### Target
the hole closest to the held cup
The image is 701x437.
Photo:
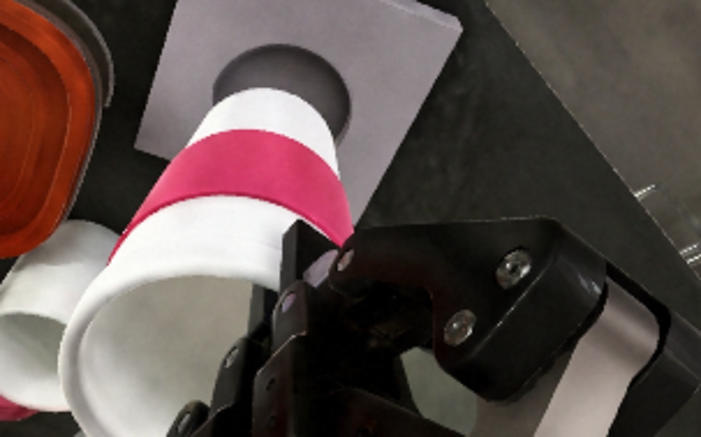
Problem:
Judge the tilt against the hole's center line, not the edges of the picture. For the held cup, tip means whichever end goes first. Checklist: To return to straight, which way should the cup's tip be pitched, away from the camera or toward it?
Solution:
The tip should be pitched 3.7° toward the camera.

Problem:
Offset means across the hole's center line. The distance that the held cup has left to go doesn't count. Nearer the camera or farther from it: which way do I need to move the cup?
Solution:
Nearer the camera.

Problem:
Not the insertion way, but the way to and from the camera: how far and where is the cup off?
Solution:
7.7 mm too far from the camera

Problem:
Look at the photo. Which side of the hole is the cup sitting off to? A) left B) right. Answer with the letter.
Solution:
A

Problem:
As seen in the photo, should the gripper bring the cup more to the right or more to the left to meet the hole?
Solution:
It should bring it more to the right.
